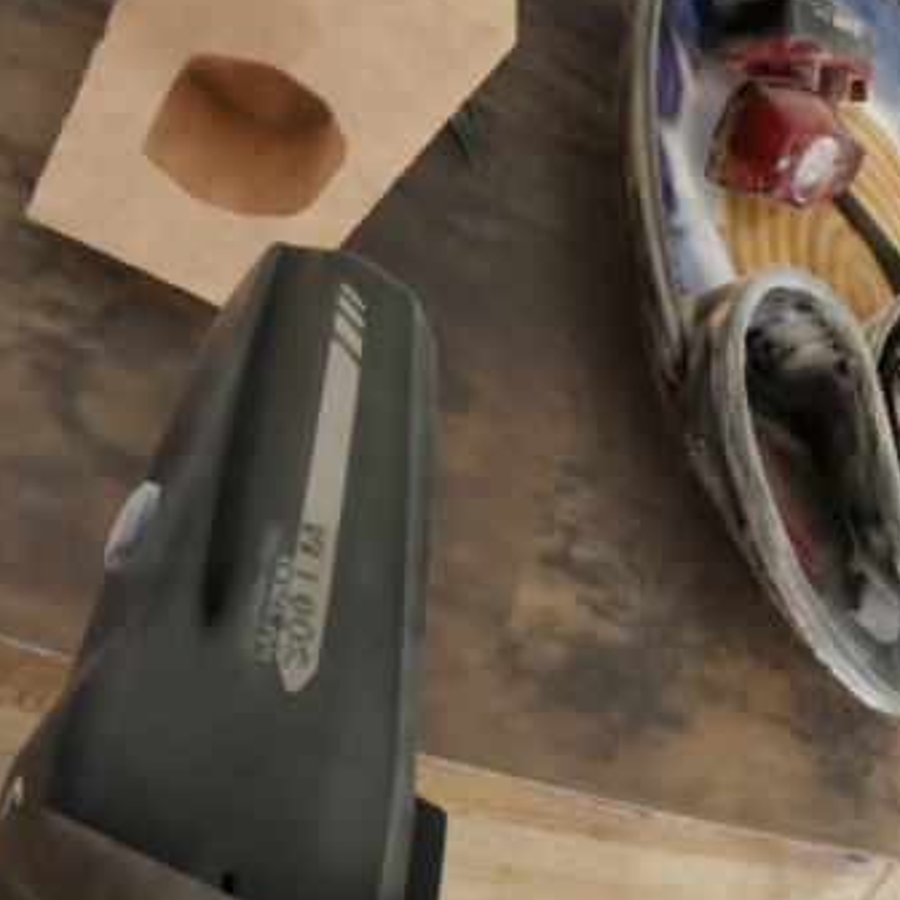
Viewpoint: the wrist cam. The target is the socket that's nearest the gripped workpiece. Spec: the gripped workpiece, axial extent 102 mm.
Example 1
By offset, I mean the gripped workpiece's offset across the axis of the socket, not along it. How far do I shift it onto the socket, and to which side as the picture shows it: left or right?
17.3 mm to the left
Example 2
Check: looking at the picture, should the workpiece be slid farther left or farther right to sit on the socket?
Farther left
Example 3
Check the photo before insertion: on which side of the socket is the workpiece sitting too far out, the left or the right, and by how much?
The right, 17.3 mm
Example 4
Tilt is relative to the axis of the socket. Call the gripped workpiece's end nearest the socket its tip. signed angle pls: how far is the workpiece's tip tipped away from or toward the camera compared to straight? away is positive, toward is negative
+6°
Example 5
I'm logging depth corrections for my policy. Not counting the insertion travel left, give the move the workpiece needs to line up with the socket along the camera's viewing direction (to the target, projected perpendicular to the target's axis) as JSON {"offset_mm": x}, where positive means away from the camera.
{"offset_mm": 5.0}
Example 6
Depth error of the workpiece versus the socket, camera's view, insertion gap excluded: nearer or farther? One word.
nearer
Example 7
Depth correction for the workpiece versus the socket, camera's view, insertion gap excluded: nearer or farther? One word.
farther
